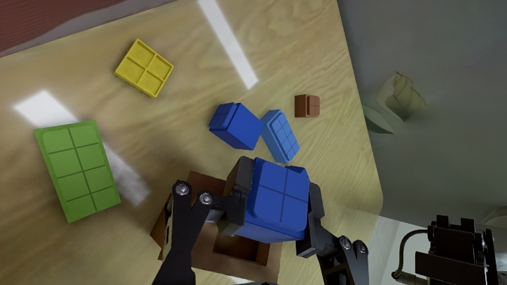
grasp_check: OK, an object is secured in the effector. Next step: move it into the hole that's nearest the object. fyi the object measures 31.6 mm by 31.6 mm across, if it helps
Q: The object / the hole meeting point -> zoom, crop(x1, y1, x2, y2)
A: crop(160, 95, 350, 285)
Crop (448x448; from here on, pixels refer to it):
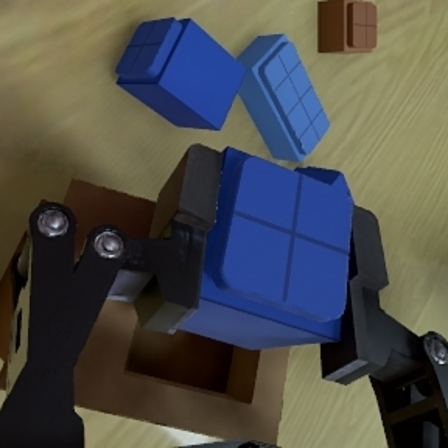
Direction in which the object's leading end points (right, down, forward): [-0.39, 0.43, 0.82]
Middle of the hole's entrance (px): x=203, y=318
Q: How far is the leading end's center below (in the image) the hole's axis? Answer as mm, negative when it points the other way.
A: -11.5
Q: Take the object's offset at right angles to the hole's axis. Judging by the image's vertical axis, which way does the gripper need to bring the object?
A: Down
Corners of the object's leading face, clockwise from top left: x=170, y=196, x=271, y=232, x=253, y=350, x=137, y=316
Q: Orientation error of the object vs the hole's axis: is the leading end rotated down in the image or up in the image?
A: Down
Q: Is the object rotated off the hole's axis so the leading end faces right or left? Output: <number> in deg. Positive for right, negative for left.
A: -8
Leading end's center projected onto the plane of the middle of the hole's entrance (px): x=207, y=272
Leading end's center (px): x=210, y=271
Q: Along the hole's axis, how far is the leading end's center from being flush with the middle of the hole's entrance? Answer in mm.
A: Unclear when looking along the axis: probably 0 to 11 mm. A look from the side would settle it.
